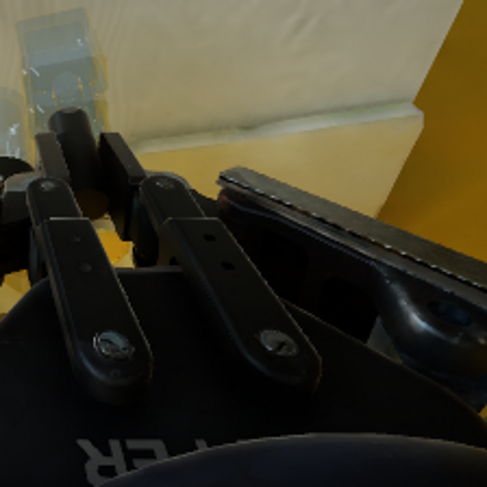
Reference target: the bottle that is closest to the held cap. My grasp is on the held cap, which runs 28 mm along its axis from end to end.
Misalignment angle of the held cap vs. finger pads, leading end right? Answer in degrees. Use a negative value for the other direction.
0
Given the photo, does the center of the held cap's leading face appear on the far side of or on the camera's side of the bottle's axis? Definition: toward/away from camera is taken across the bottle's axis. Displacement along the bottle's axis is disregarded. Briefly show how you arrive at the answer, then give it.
Leading end at [71, 149], bottle at [69, 100]
Gap along the axis ≈ 21.8 mm
Pushed straight on, it lands at [63, 114]
Its miss has a component of 11.9 px away from the camera
Scale that way ≈ 1.93 px/mm
Offset = 11.9 / 1.93 = 6.2 mm
Answer: Far side
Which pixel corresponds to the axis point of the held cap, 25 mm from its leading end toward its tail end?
[81, 201]
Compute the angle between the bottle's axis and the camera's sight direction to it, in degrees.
37°
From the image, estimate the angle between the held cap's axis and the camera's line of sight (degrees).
47°
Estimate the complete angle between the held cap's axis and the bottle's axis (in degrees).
4°
